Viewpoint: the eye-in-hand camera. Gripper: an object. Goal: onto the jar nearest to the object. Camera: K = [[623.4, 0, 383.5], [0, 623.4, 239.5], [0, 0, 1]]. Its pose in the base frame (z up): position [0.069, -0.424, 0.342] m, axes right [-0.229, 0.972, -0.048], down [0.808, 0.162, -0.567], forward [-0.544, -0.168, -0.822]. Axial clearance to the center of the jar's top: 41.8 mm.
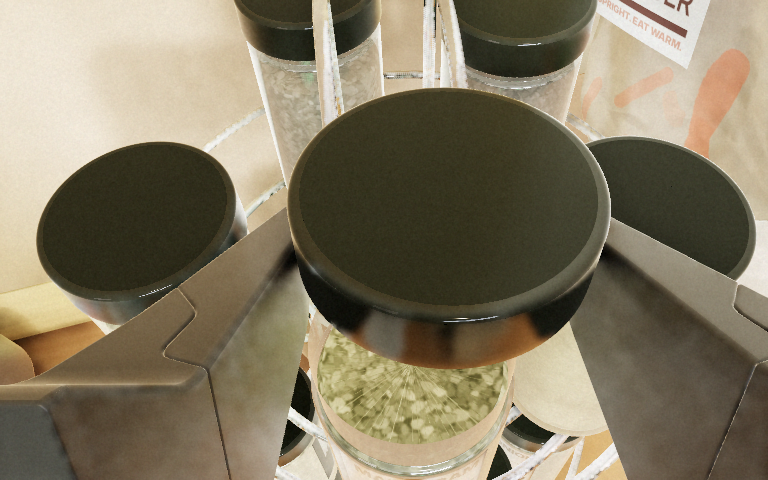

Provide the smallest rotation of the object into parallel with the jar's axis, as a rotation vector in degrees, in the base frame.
[0, 5, 0]
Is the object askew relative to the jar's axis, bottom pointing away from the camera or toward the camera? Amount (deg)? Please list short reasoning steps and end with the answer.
If it were straight, the object would be seen about 35° from end-on
It's seen about 40° from end-on
Its top leans 40 - 35 = 5° away from the camera, so its bottom points toward the camera
=> Toward, 5°
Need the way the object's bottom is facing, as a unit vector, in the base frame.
[0.09, 0.01, -1.00]
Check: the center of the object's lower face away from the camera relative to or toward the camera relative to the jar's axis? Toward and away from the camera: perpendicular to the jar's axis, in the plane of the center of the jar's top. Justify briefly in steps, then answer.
Bottom at [442, 239], jar at [411, 362]
Gap along the axis ≈ 41.8 mm
Pushed straight on, it lands at [436, 352]
Its miss has a component of 10.3 px away from the camera
Scale that way ≈ 4.47 px/mm
Offset = 10.3 / 4.47 = 2.3 mm
=> Away
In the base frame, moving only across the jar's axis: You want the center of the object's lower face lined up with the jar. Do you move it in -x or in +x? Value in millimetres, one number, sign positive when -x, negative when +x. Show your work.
Move right ≈ -5.2 mm, along [-0.18, 0.98, 0.00]
Move away from the camera ≈ -2.3 mm, along [-0.98, -0.18, 0.00]
x: -5.2 × -0.18 + -2.3 × -0.98 = 3.2 mm
=> -3.2
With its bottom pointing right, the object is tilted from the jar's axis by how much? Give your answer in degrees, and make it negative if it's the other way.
-1
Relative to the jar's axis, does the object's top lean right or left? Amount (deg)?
Right, 1°
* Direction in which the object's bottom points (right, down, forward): [0.03, 0.64, 0.77]
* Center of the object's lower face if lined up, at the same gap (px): [408, 251]
